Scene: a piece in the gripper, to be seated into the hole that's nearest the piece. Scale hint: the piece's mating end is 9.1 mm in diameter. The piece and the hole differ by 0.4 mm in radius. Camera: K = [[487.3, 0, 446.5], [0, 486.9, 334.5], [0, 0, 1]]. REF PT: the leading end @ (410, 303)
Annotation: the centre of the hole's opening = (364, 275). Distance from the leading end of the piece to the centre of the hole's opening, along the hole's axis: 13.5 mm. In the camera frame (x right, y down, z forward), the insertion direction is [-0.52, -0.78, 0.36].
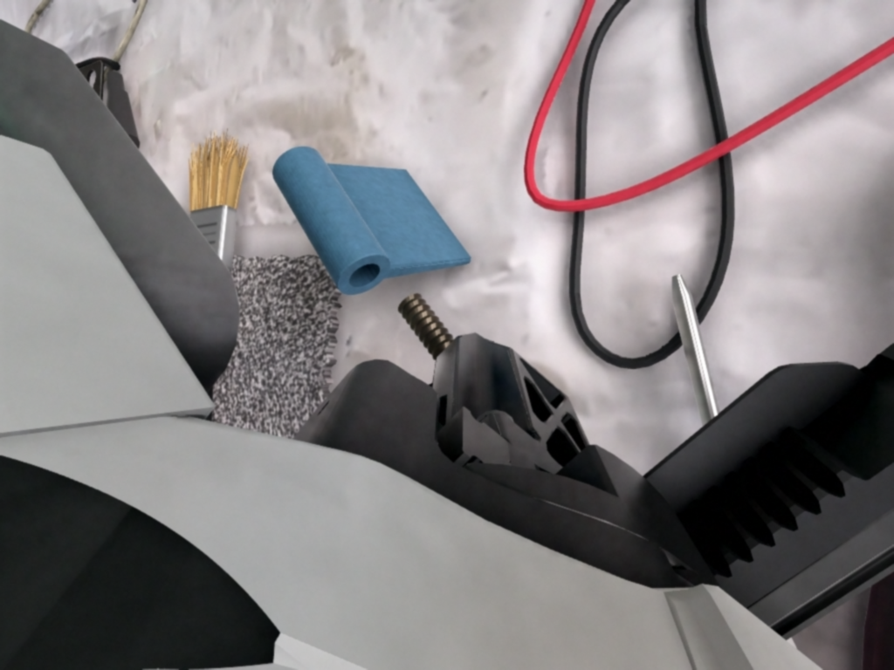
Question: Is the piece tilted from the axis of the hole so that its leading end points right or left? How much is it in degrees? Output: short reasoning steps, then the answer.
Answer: Leading end at (410, 303)
10 mm back along its center line: (428, 327)
If it were straight, that would be at (427, 330)
The difference has a component of 2.1 px right
At about 3.5 px/mm, that's 2.1 / 3.5 = 0.6 mm
Its tail end leans asin(0.6 / 10) = 3° that way, so its leading end points left
Answer: 3 deg left
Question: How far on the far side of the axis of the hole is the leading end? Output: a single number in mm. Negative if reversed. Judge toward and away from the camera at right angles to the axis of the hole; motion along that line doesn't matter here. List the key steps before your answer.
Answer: Leading end at (410, 303), hole at (364, 275)
Gap along the axis ≈ 13.5 mm
Pushed straight in, it lands at (388, 270)
Its miss has a component of 8.0 px away from the camera
Scale that way ≈ 1.77 px/mm
Offset = 8.0 / 1.77 = 4.5 mm
Answer: 4.5
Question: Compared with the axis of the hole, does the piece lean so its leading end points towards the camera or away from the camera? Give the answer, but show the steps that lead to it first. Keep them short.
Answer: If it were straight, the piece would be seen about 64° from end-on
It's seen about 59° from end-on
Its tail end leans 64 - 59 = 5° towards the camera, so its leading end points away from the camera
Answer: away
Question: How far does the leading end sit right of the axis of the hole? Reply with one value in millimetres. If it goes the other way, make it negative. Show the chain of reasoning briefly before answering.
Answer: Leading end at (410, 303), hole at (364, 275)
Gap along the axis ≈ 13.5 mm
Pushed straight in, it lands at (388, 270)
Its miss has a component of 22.9 px right
Scale that way ≈ 3.35 px/mm
Offset = 22.9 / 3.35 = 6.8 mm
Answer: 6.8
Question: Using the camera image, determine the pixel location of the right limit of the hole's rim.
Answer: (379, 266)
